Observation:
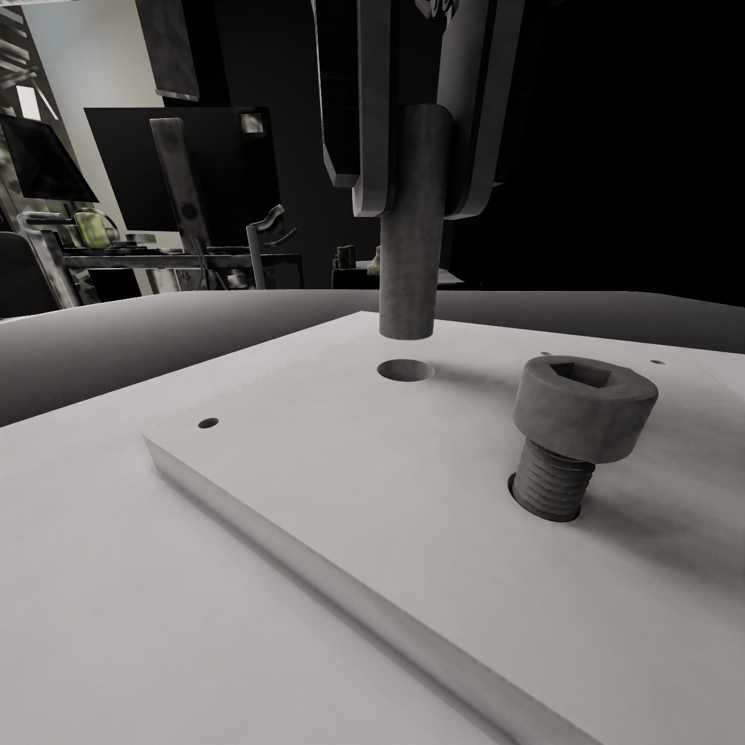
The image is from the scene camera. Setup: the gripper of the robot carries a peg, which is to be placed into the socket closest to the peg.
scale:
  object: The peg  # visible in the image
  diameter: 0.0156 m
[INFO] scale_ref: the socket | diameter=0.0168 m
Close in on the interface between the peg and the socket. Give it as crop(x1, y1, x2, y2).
crop(230, 50, 600, 420)
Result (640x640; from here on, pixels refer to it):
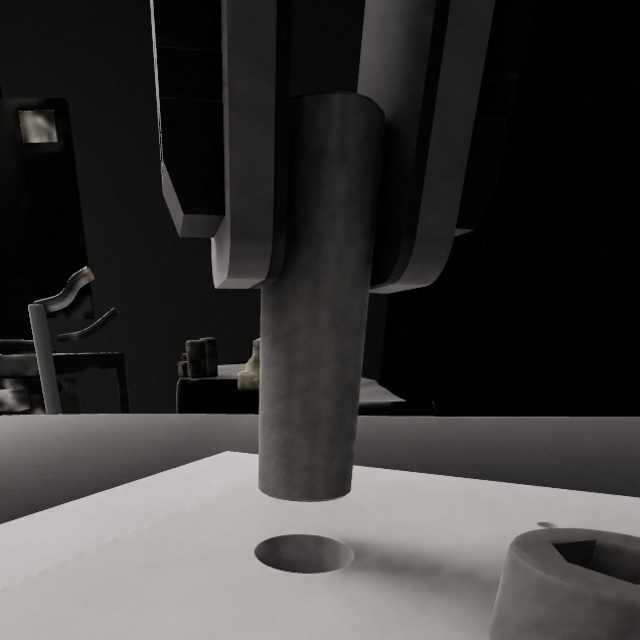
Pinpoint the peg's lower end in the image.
[303, 490]
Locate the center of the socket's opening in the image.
[303, 551]
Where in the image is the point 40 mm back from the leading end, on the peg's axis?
[319, 204]
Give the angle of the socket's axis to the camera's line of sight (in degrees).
67°
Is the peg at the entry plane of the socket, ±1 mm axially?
no
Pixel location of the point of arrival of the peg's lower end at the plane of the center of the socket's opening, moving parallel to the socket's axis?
[301, 544]
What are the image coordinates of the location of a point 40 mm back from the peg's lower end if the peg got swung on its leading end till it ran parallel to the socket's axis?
[316, 202]
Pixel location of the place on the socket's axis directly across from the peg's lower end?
[306, 495]
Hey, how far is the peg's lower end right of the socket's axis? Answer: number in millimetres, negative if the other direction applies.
-0.4
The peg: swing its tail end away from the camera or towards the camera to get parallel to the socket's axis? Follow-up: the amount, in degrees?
towards, 1°
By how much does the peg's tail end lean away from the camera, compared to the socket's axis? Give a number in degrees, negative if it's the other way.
1
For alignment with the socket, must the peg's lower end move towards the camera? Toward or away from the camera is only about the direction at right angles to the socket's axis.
yes
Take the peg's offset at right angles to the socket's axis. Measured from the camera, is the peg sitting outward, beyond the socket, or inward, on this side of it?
Outward
